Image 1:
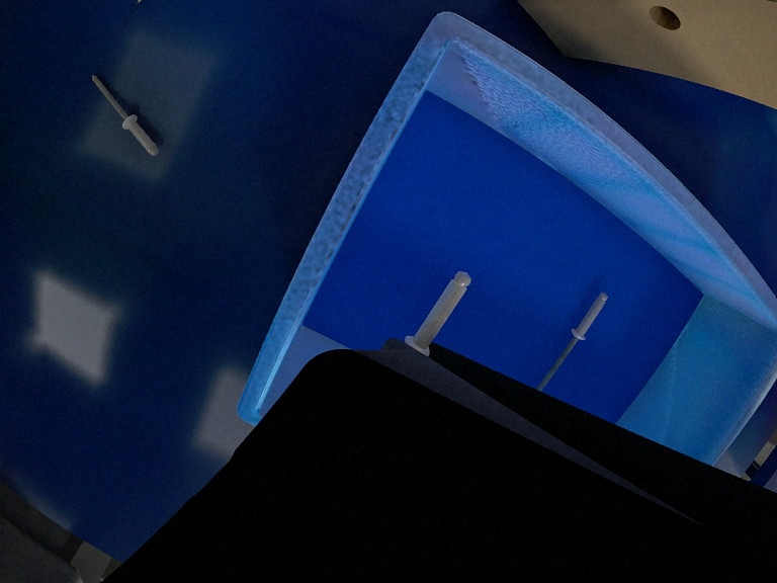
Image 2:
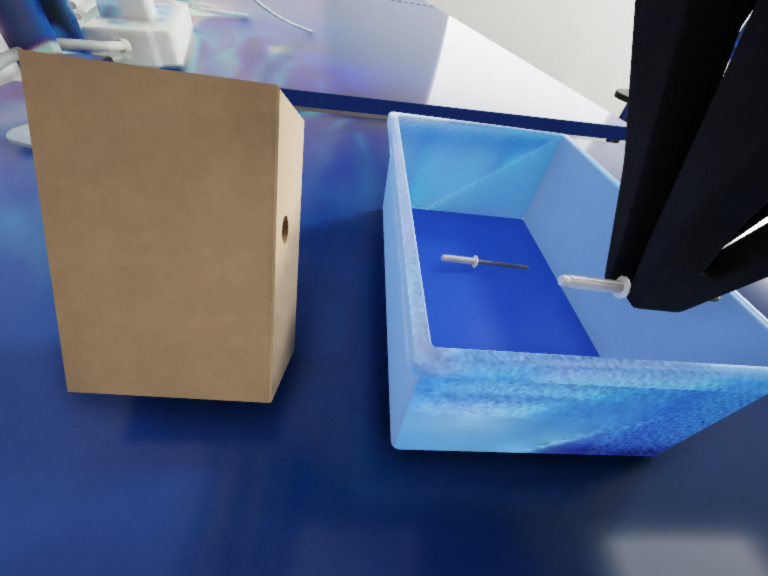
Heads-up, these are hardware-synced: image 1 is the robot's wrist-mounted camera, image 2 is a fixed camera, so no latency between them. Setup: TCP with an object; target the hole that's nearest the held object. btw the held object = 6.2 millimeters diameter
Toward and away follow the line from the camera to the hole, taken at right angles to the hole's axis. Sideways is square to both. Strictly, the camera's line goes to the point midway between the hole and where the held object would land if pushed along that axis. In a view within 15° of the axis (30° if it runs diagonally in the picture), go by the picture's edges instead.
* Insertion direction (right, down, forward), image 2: [-0.99, -0.09, -0.09]
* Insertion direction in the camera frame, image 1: [0.49, -0.83, -0.27]
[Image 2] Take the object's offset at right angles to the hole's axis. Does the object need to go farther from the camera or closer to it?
Farther from the camera, by 8.8 mm.
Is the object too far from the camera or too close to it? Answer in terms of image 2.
Too close to the camera, by 8.8 mm.
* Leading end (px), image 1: (466, 272)
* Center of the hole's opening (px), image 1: (664, 18)
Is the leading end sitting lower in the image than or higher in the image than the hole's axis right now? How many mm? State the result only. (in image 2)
Lower, 6.0 mm
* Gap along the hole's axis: 72.1 mm
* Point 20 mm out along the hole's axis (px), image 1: (634, 82)
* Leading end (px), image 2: (558, 280)
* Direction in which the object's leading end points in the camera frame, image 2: [-0.99, -0.11, -0.09]
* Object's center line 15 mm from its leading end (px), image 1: (424, 336)
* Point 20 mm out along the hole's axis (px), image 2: (360, 237)
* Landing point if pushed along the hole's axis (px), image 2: (276, 253)
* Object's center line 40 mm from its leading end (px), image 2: (697, 295)
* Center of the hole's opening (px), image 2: (285, 230)
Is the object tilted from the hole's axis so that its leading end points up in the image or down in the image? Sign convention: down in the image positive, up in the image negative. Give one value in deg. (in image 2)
-1
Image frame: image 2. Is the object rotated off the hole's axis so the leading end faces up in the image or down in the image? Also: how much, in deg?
Up, 1°
